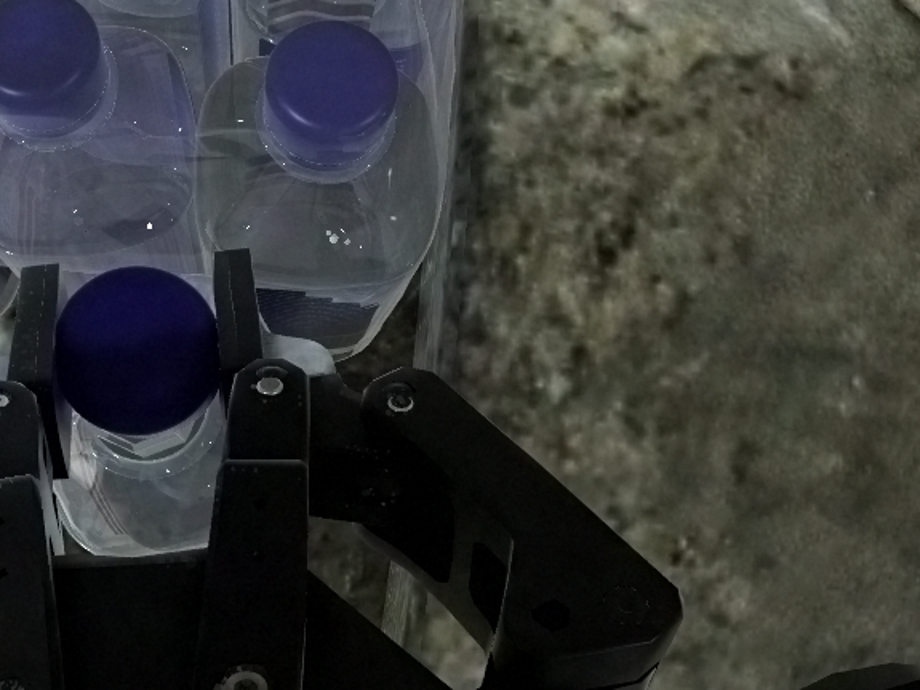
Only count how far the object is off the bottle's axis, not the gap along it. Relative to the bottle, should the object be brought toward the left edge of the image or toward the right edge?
It should be brought toward the left edge.
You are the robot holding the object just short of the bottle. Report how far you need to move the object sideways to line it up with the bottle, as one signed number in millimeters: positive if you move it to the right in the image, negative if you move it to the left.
-1.9 mm
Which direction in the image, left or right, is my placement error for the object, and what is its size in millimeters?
Right, 1.9 mm
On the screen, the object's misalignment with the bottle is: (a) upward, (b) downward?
(a) upward
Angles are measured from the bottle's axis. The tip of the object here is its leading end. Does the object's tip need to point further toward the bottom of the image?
Yes
